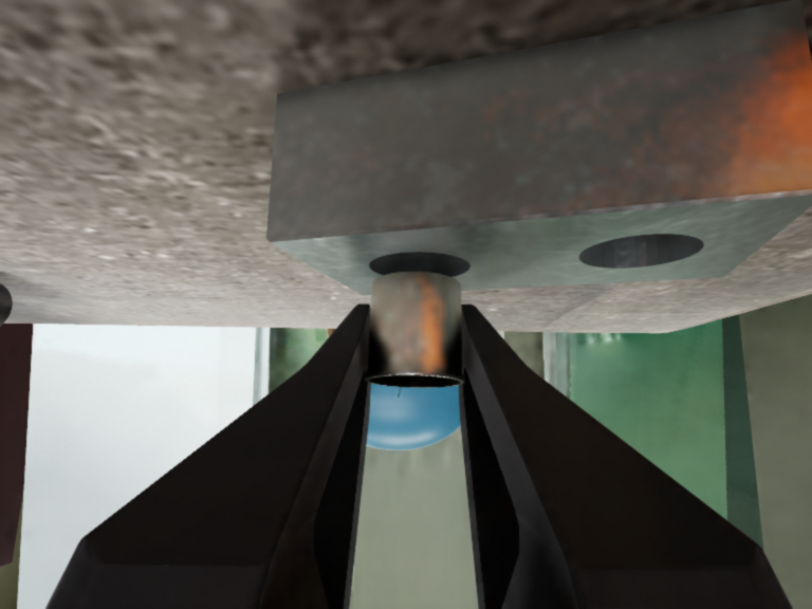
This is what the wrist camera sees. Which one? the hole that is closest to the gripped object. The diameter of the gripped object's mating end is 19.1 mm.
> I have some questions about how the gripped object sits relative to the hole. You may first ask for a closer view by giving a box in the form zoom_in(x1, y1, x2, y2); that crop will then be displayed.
zoom_in(310, 220, 540, 450)
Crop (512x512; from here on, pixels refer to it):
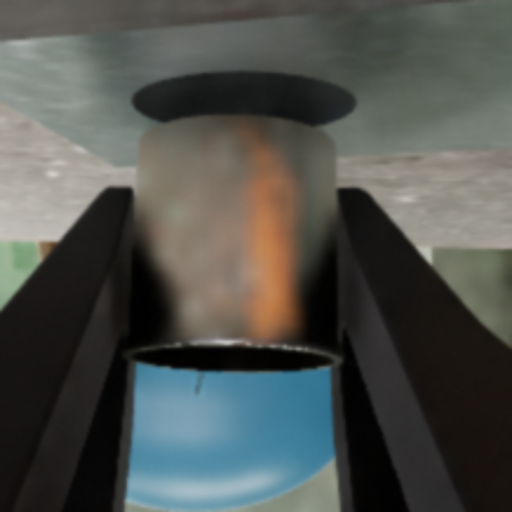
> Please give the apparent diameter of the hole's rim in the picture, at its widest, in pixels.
224 px
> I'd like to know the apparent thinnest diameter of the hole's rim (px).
61 px
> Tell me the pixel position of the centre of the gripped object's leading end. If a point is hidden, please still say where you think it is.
(236, 146)
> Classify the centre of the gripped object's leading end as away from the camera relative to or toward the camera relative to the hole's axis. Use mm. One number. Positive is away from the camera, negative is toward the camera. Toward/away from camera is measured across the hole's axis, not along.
3.1
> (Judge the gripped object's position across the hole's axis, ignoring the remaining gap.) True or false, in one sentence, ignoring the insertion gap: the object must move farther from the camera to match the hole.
False, it must not move farther from the camera.
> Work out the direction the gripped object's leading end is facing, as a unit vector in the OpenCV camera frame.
[0.03, -0.96, 0.27]
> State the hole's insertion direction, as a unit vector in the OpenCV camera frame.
[0.02, -0.98, 0.20]
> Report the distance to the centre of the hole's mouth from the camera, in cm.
10.6 cm
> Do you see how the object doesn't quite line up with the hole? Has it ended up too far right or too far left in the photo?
It's ended up too far left.
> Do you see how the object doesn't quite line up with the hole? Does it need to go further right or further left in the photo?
It needs to go further right.
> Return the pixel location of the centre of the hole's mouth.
(243, 105)
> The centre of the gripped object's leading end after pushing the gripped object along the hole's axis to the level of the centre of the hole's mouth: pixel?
(237, 113)
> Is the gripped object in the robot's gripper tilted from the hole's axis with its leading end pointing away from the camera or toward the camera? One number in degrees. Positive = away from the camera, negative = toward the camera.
4
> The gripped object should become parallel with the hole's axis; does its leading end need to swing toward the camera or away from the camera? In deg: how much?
Toward, 4°
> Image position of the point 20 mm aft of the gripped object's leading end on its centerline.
(232, 355)
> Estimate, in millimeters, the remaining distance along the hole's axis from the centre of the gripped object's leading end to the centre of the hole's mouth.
3.3 mm
